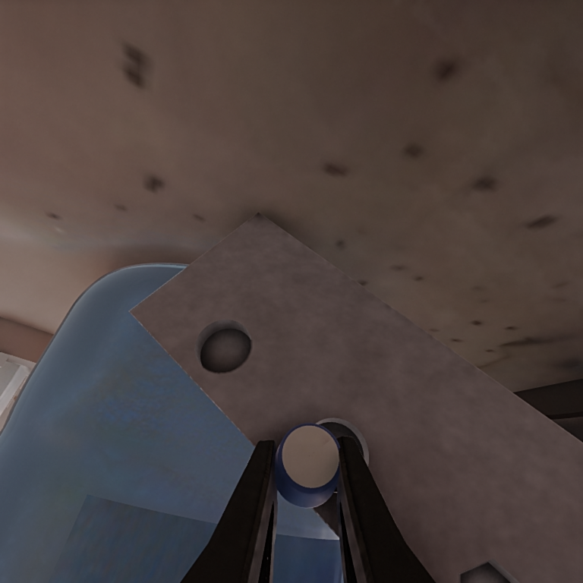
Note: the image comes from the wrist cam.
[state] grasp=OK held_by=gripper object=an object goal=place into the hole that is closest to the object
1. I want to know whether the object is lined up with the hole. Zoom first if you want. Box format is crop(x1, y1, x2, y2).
crop(150, 323, 410, 583)
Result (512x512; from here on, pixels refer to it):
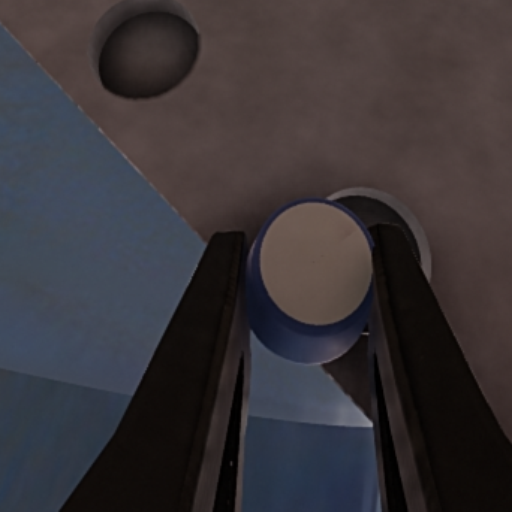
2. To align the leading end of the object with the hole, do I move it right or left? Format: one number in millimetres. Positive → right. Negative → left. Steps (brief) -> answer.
Leading end at (306, 287), hole at (364, 257)
Gap along the axis ≈ 16.6 mm
Pushed straight in, it lands at (303, 291)
Its miss has a component of 62.8 px left
Scale that way ≈ 5.7 px/mm
Offset = 62.8 / 5.7 = 11.0 mm
Answer: 11.0
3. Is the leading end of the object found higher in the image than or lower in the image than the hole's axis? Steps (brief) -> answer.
Leading end at (306, 287), hole at (364, 257)
Gap along the axis ≈ 16.6 mm
Pushed straight in, it lands at (303, 291)
Its miss has a component of 34.4 px down in the image
Scale that way ≈ 6.41 px/mm
Offset = 34.4 / 6.41 = 5.4 mm
Answer: lower
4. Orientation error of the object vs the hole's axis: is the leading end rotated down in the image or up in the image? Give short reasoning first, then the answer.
Leading end at (306, 287)
10 mm back along its center line: (312, 270)
If it were straight, that would be at (308, 285)
The difference has a component of 14.3 px up in the image
At about 8.13 px/mm, that's 14.3 / 8.13 = 1.8 mm
Its rear end leans asin(1.8 / 10) = 10° that way, so its leading end points down in the image
Answer: down
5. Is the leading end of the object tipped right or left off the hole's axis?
left
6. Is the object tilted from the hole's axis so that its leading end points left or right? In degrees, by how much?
left, 4°
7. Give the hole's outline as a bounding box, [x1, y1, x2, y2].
[298, 187, 431, 334]
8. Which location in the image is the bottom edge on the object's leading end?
(308, 365)
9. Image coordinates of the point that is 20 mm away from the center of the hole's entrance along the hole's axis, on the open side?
(379, 246)
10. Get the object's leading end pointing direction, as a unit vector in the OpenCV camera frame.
[-0.05, 0.65, 0.76]
